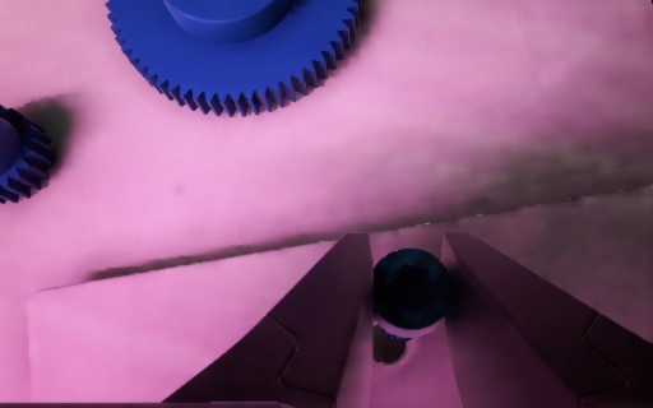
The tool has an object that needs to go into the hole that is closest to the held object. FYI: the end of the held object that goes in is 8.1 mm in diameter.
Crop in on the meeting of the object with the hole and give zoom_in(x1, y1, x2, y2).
zoom_in(340, 260, 470, 390)
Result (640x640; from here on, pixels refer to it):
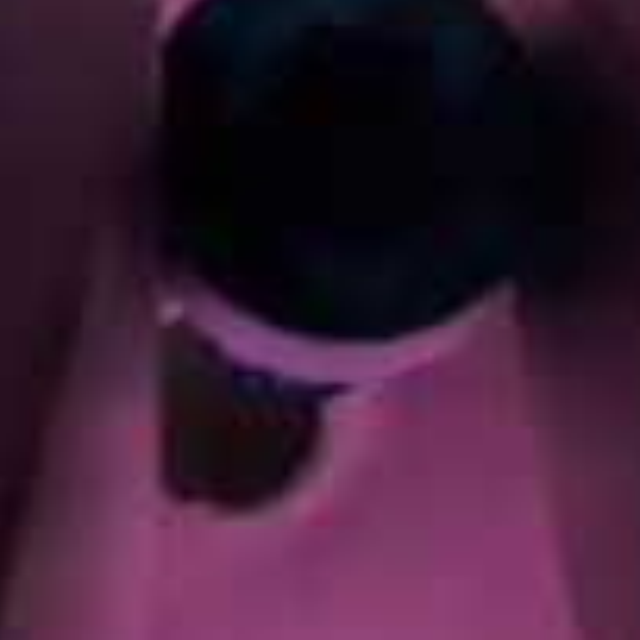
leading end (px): [295, 296]
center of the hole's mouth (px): [228, 401]
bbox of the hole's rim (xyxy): [121, 292, 337, 510]
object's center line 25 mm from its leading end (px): [339, 157]
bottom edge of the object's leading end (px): [299, 404]
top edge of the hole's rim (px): [226, 291]
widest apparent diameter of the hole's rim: 221 px
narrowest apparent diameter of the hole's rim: 212 px
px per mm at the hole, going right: 24.3
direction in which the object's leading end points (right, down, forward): [0.05, 0.34, 0.94]
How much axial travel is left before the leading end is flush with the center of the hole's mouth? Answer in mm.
Can't tell exactly when looking along the axis: roughly 6 to 21 mm. A side view would settle it.
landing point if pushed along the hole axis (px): [287, 306]
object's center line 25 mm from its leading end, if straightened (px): [324, 261]
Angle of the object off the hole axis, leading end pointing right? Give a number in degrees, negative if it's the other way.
-1
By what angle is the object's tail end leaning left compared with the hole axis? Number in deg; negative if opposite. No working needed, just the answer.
-1
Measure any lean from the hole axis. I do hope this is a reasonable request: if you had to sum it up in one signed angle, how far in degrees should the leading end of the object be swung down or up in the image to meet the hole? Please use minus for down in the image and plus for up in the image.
+7°
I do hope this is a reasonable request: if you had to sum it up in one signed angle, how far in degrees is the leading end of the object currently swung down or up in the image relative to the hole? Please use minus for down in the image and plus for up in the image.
-7°
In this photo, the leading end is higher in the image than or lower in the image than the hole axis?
higher
